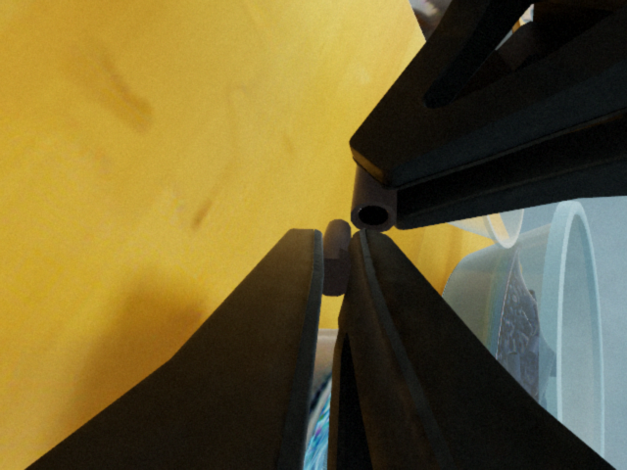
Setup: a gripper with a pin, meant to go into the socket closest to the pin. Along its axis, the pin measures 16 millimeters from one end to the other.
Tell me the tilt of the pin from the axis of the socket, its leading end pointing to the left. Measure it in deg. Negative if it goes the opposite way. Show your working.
Leading end at (338, 230)
10 mm back along its center line: (334, 257)
If it were straight, that would be at (331, 275)
The difference has a component of 1.6 px to the right
At about 6.23 px/mm, that's 1.6 / 6.23 = 0.3 mm
Its rear end leans asin(0.3 / 10) = 2° that way, so its leading end points to the left
=> 2
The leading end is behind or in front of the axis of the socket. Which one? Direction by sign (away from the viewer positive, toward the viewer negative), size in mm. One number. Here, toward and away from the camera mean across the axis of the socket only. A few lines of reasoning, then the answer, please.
Leading end at (338, 230), socket at (372, 218)
Gap along the axis ≈ 3.5 mm
Pushed straight in, it lands at (340, 216)
Its miss has a component of 1.7 px away from the viewer
Scale that way ≈ 3.72 px/mm
Offset = 1.7 / 3.72 = 0.5 mm
=> 0.5
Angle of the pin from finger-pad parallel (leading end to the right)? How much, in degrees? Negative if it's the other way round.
4
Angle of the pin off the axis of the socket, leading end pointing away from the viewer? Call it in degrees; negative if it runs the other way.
23
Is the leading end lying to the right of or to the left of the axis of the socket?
Left
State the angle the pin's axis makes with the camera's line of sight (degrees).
26°
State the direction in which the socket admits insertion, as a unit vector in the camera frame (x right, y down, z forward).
[0.15, -0.75, 0.64]
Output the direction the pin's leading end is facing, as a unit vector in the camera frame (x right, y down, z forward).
[0.12, -0.44, 0.89]
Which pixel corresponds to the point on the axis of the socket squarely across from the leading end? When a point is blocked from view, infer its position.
(371, 232)
